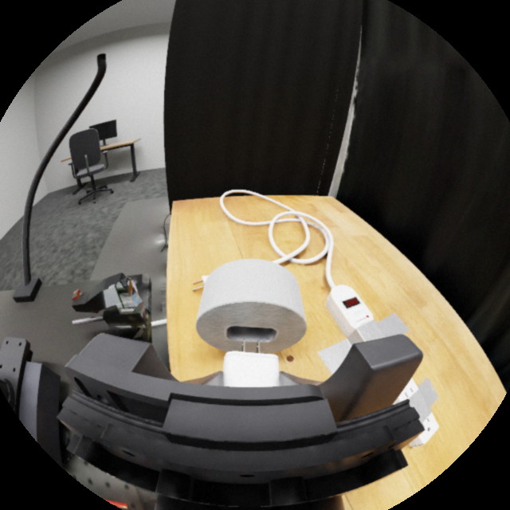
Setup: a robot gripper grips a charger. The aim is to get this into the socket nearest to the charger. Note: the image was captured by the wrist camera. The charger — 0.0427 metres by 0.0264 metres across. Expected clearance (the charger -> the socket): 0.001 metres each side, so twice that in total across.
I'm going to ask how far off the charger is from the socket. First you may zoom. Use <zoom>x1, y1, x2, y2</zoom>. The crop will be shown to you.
<zoom>200, 280, 310, 390</zoom>
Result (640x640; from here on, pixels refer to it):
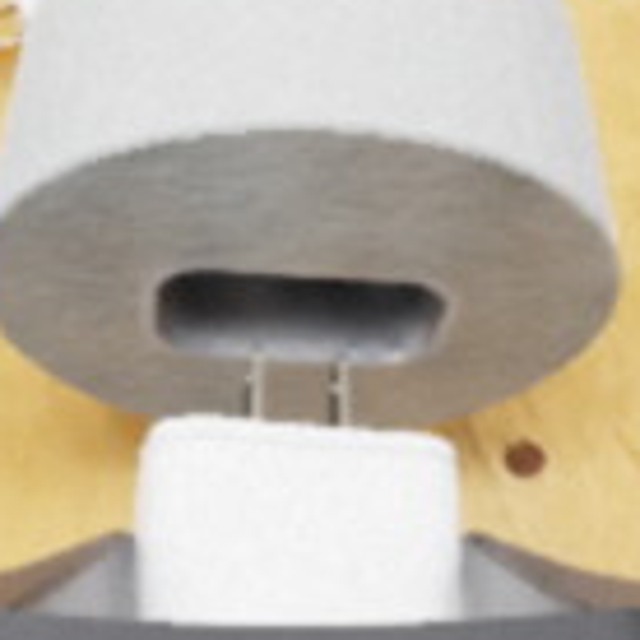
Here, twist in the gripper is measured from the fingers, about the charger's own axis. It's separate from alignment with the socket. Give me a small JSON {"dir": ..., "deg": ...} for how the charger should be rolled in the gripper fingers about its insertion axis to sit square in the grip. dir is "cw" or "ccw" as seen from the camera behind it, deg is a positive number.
{"dir": "ccw", "deg": 13}
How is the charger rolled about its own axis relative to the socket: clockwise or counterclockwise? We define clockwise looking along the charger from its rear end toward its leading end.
Clockwise
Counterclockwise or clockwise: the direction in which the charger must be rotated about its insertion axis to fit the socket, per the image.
counterclockwise
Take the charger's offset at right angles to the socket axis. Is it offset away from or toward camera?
Toward
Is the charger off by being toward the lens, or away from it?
Toward the lens, 7.8 mm.
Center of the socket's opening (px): (297, 321)
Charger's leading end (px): (296, 357)
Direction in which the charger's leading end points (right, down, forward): [-0.01, -0.64, 0.76]
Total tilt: 1°
